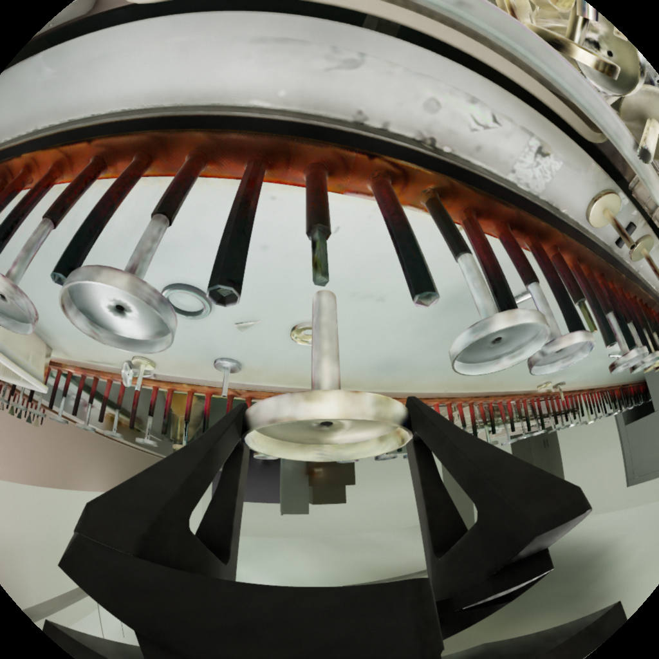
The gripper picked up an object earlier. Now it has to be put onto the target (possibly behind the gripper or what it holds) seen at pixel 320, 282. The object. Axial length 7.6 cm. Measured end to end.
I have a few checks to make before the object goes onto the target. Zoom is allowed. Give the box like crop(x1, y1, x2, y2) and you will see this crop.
crop(290, 250, 390, 350)
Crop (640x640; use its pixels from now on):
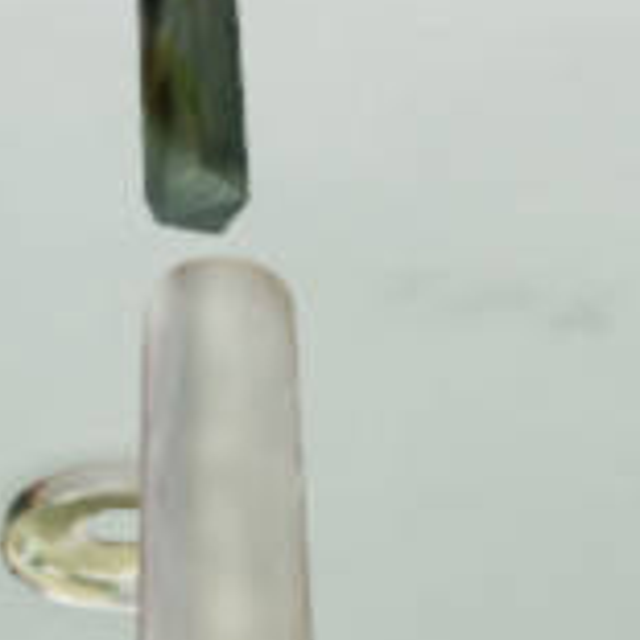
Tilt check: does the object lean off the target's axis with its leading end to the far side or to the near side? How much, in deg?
6° to the far side
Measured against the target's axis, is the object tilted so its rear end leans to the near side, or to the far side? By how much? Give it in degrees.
6° to the near side
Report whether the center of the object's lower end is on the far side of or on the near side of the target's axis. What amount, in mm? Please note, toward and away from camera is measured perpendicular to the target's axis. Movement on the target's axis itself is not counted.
0.8 mm to the far side
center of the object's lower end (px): (218, 309)
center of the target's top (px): (196, 208)
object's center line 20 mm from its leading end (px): (221, 504)
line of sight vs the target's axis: 50°
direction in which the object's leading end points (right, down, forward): [-0.02, -0.80, 0.60]
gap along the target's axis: 10.2 mm
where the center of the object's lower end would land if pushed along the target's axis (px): (216, 214)
